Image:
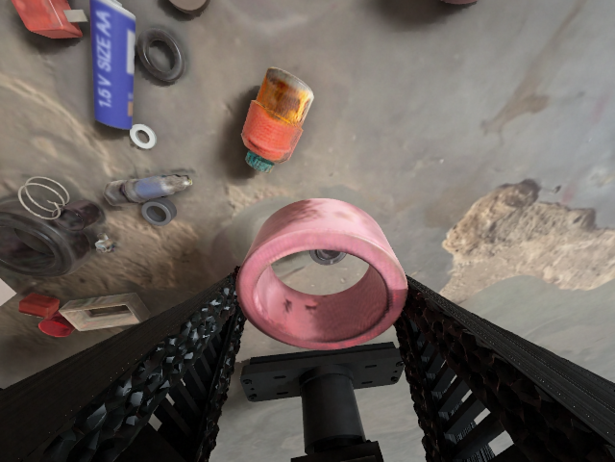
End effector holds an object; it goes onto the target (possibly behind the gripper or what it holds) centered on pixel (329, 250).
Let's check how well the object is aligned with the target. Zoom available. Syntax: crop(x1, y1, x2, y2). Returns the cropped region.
crop(170, 120, 410, 360)
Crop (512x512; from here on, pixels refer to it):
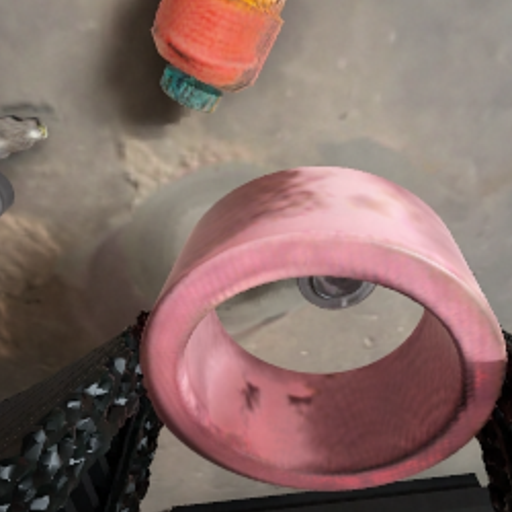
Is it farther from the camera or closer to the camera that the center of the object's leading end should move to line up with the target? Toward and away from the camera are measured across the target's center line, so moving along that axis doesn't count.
farther
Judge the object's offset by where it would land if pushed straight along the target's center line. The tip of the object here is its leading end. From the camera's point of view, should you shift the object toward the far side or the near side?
The far side
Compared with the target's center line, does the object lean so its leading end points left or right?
right
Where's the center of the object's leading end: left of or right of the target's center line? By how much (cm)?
left, 0.73 cm
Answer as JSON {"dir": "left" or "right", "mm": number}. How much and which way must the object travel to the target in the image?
{"dir": "right", "mm": 7.3}
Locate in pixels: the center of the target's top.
(339, 277)
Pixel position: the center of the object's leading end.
(317, 296)
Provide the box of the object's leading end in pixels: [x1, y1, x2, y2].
[179, 164, 461, 391]
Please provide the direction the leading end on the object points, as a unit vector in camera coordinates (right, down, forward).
[0.04, -0.51, 0.86]
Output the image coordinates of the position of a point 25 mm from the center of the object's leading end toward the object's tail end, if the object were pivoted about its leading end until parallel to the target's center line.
(336, 373)
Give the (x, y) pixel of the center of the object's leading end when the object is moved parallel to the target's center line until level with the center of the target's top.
(304, 241)
